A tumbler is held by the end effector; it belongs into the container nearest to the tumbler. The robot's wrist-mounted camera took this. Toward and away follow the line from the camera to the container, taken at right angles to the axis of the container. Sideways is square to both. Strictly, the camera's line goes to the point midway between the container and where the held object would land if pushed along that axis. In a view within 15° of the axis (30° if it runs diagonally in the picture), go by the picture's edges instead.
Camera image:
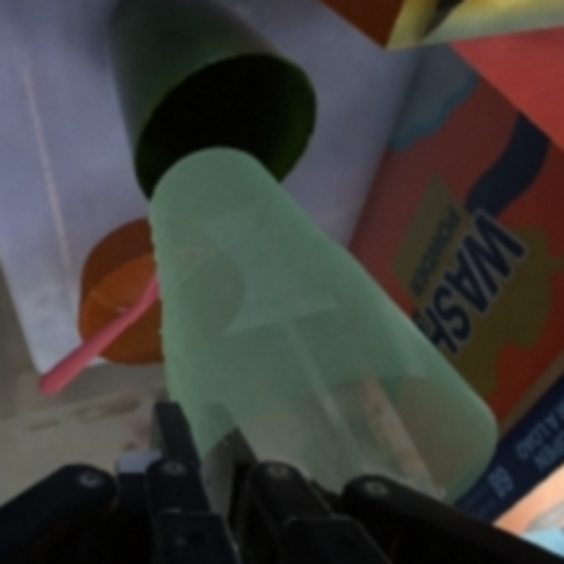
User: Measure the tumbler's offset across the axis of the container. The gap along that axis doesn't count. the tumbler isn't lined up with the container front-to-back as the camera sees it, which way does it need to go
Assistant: forward, toward the camera
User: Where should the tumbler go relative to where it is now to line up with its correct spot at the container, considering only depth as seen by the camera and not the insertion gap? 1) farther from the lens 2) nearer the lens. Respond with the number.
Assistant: 2
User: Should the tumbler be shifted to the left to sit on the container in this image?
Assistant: No
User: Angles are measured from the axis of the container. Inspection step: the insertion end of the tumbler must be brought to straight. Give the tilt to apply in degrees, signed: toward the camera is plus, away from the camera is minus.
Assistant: 12°
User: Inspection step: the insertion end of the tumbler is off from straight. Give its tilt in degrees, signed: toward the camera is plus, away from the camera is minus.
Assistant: -12°
